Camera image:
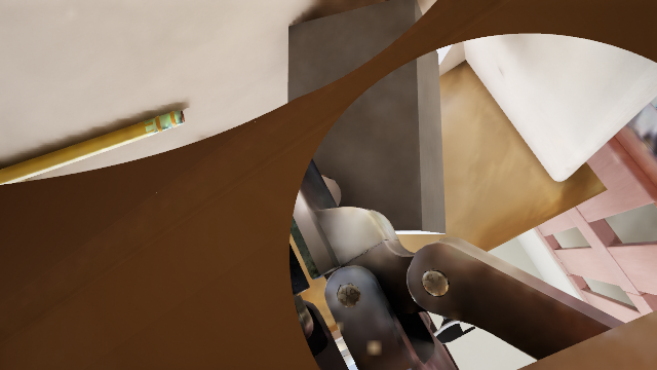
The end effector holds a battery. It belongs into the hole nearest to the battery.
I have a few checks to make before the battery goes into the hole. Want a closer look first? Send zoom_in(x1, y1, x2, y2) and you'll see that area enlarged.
zoom_in(270, 150, 380, 260)
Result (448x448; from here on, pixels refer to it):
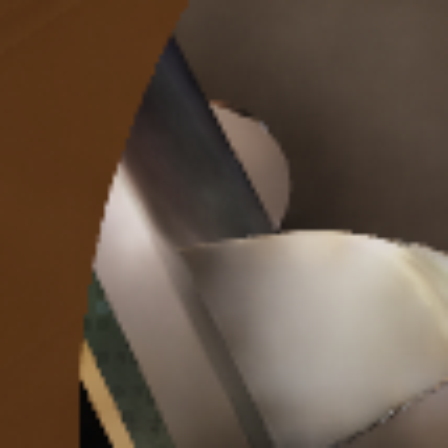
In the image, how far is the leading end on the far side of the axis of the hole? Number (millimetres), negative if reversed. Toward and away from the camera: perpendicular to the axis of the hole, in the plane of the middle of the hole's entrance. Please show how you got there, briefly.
Leading end at (226, 191), hole at (204, 186)
Gap along the axis ≈ 2.5 mm
Pushed straight in, it lands at (237, 193)
Its miss has a component of 34.1 px to the near side
Scale that way ≈ 9.51 px/mm
Offset = 34.1 / 9.51 = 3.6 mm
Answer: -3.6
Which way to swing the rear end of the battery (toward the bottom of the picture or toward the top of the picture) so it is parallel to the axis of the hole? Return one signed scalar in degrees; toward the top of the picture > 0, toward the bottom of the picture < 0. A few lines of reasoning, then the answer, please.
Leading end at (226, 191)
10 mm back along its center line: (178, 177)
If it were straight, that would be at (178, 180)
The difference has a component of 2.0 px toward the top of the picture
At about 11.45 px/mm, that's 2.0 / 11.45 = 0.2 mm
Its rear end leans asin(0.2 / 10) = 1° that way, so its leading end points toward the bottom of the picture
Answer: -1
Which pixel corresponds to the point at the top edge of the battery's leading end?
(244, 118)
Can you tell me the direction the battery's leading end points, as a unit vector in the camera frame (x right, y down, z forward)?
[0.42, 0.14, 0.90]
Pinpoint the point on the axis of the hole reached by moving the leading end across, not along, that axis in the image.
(193, 183)
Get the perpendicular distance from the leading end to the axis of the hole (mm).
3.6 mm
